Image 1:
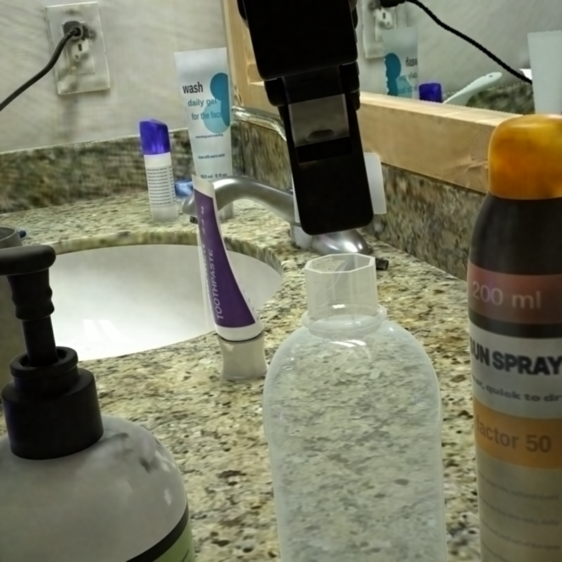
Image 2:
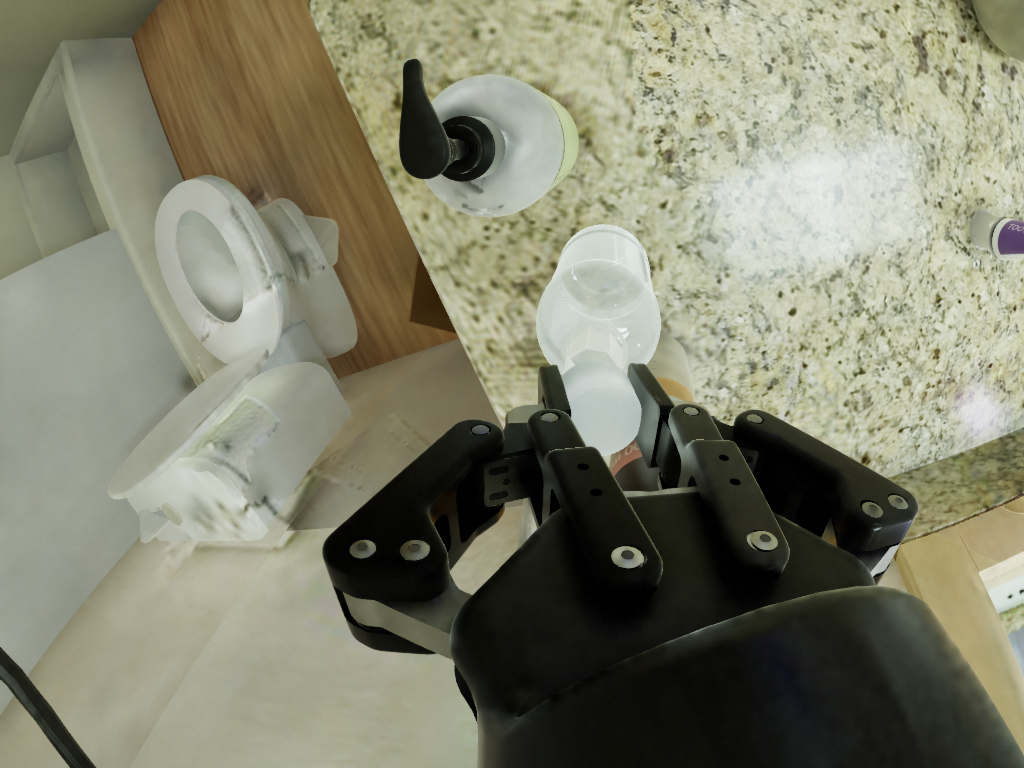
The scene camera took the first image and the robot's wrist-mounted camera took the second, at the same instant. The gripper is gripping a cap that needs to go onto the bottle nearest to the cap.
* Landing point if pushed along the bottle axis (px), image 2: (594, 376)
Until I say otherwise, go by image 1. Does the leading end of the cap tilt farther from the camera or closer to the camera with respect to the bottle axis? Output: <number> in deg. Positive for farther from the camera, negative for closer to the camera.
-14
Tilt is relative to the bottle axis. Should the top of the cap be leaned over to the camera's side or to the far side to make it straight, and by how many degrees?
To the camera's side, 14 degrees.
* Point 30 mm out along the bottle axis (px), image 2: (587, 415)
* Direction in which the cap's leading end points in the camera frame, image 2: [-0.03, -0.48, 0.88]
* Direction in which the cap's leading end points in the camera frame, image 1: [0.10, 0.99, 0.04]
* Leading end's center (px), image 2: (592, 395)
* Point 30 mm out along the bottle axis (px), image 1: (332, 170)
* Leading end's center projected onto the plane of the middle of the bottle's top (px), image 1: (344, 261)
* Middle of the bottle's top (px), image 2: (592, 372)
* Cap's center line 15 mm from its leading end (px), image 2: (600, 418)
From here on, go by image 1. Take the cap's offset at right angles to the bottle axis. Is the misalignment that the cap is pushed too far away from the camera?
Yes
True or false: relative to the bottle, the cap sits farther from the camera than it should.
True
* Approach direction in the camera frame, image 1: [0.10, 0.95, 0.28]
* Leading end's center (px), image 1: (341, 217)
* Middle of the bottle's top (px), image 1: (339, 262)
